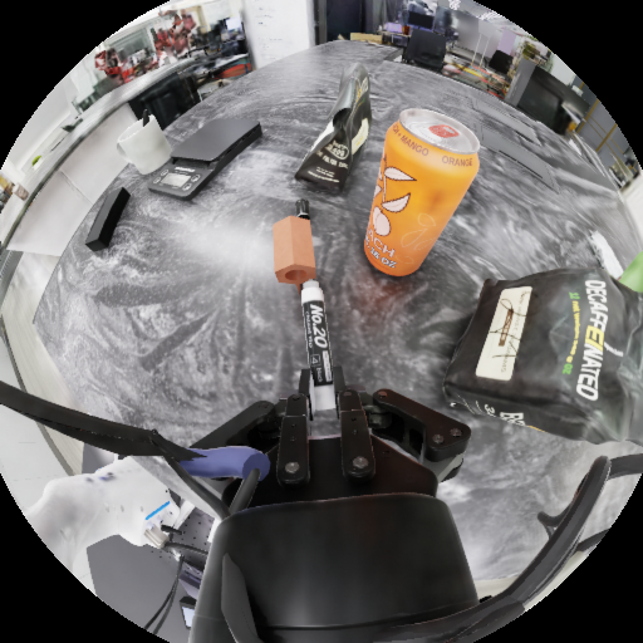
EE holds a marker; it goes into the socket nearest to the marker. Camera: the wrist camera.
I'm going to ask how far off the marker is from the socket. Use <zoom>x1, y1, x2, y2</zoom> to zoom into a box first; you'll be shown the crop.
<zoom>240, 220, 370, 350</zoom>
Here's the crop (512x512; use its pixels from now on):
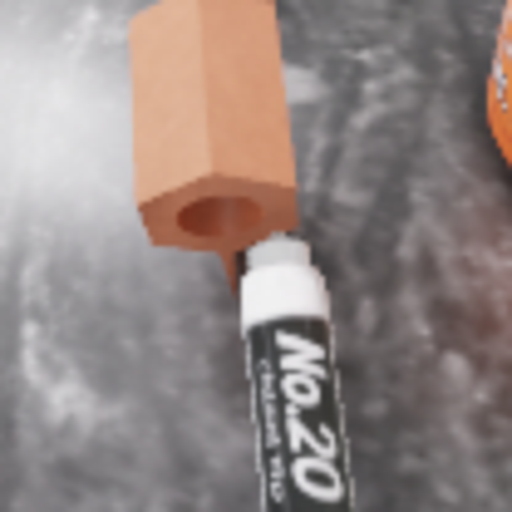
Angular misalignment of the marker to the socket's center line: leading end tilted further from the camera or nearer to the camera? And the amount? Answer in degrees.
4.0 degrees nearer
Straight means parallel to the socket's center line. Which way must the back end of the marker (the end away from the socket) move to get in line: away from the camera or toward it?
Toward it
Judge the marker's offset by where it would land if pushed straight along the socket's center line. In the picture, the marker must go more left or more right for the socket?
More left
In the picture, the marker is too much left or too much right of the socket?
Too much right
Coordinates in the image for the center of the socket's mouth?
(219, 217)
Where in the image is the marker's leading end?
(276, 232)
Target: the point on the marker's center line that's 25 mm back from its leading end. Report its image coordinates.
(289, 346)
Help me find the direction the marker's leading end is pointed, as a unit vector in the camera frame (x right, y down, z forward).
[-0.12, -0.97, 0.22]
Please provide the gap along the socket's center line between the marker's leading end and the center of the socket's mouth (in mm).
5
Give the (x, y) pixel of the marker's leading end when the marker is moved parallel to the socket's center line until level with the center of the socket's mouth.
(273, 209)
